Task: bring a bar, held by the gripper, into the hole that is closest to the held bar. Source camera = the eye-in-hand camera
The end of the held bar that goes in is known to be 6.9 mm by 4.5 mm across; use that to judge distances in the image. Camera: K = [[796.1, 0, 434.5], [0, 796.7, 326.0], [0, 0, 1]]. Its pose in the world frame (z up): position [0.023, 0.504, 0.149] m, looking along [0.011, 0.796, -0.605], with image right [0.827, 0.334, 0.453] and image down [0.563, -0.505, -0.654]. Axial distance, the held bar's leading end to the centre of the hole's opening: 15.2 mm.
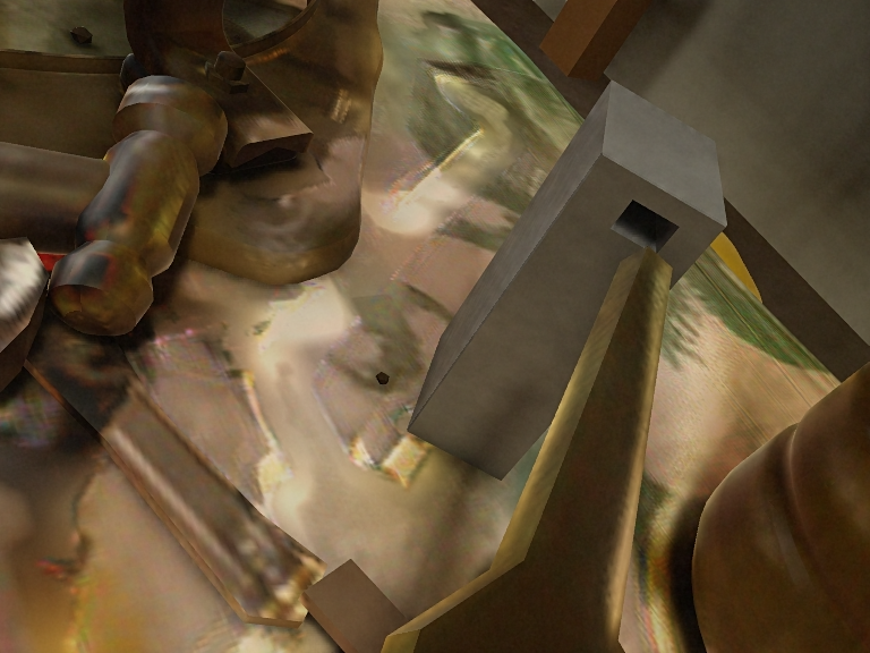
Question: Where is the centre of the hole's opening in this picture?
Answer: [644, 227]
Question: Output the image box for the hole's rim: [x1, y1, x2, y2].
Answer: [610, 199, 679, 254]
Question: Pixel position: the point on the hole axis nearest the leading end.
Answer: [643, 283]
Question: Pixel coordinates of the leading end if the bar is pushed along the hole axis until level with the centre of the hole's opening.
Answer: [647, 209]
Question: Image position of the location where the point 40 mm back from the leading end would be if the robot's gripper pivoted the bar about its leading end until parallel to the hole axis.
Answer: [642, 494]
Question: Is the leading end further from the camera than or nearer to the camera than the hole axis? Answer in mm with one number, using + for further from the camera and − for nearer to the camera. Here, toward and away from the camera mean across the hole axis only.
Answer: -3
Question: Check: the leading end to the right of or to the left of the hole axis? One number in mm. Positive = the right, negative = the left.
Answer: 0
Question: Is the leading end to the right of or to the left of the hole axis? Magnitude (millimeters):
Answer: 0 mm
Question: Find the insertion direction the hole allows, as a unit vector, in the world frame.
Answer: [-0.14, 0.99, 0.00]
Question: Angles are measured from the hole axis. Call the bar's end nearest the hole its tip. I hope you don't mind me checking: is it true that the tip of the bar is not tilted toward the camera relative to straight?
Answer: No
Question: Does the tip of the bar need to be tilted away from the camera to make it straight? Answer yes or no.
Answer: yes
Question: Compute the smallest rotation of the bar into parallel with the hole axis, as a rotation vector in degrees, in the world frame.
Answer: [-10, -1, 3]
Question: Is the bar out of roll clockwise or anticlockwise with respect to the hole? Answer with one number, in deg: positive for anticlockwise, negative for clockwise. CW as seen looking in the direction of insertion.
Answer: -15.6
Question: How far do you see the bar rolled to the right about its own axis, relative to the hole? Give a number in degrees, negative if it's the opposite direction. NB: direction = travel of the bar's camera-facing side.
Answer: 15.6
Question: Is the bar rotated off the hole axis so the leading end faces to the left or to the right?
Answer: right
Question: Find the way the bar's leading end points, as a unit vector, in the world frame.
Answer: [-0.08, 0.98, 0.18]
